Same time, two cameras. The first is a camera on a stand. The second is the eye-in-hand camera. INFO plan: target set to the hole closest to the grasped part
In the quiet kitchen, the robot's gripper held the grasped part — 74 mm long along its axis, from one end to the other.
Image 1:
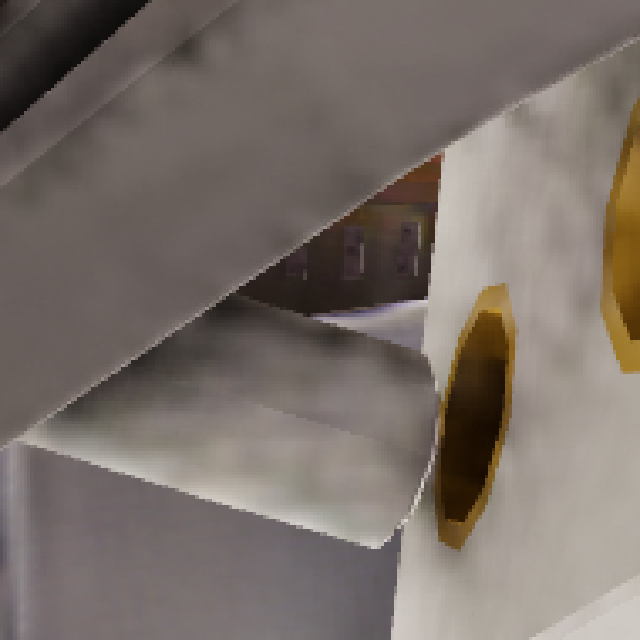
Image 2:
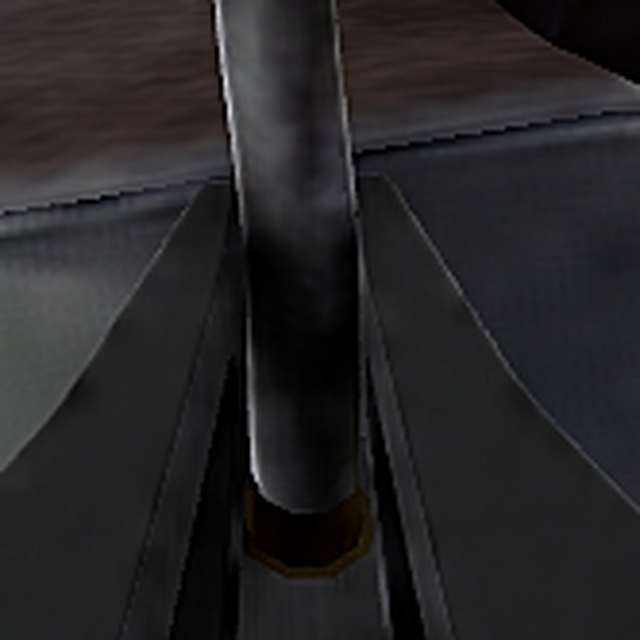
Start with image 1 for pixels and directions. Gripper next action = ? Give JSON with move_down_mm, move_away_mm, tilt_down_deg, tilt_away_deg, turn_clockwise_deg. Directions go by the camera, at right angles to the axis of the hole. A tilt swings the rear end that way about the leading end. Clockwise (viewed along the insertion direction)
{"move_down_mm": -2.7, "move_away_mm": -2.1, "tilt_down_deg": 5, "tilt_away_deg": 9, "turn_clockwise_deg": 0}
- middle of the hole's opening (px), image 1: (471, 414)
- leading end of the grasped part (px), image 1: (400, 450)
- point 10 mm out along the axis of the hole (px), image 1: (293, 377)
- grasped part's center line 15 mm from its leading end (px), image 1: (142, 374)
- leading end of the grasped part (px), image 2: (306, 470)
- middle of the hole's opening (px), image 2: (304, 517)
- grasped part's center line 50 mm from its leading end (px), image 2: (288, 106)
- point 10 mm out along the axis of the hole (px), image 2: (308, 448)
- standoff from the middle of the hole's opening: 3.1 mm
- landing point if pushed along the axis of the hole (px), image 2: (305, 490)
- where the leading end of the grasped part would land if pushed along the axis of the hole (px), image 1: (452, 460)
